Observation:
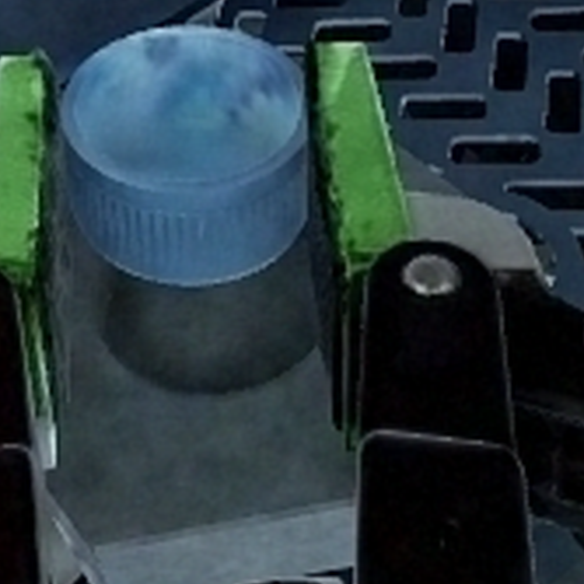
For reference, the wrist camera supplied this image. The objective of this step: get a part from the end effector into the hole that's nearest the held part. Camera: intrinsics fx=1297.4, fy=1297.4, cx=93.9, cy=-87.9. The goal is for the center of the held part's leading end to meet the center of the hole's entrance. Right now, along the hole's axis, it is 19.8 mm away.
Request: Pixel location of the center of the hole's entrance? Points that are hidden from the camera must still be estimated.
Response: x=214, y=277
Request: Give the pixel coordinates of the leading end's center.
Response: x=190, y=201
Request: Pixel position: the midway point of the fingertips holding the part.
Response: x=186, y=118
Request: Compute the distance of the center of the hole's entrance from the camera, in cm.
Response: 18.6 cm
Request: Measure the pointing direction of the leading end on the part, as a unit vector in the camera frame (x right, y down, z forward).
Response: [0.07, 0.84, 0.54]
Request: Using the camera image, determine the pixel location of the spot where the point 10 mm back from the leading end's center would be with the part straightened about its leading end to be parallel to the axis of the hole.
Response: x=176, y=149
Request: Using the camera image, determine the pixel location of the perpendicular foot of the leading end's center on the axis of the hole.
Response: x=189, y=185
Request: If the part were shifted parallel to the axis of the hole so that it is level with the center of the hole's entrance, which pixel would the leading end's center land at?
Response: x=215, y=292
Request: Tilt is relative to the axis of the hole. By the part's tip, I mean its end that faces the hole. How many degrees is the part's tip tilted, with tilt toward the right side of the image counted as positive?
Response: -10°
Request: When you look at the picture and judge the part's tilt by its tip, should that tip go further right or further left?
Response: The tip should go further right.
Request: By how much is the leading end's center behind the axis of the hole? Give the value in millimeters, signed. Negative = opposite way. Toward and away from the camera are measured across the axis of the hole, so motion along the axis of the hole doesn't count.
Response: -2
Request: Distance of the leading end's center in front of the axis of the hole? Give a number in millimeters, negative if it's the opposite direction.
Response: 2
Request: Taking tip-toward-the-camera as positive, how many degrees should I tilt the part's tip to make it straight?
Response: -5 degrees
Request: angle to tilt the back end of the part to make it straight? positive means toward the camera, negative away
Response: +5°
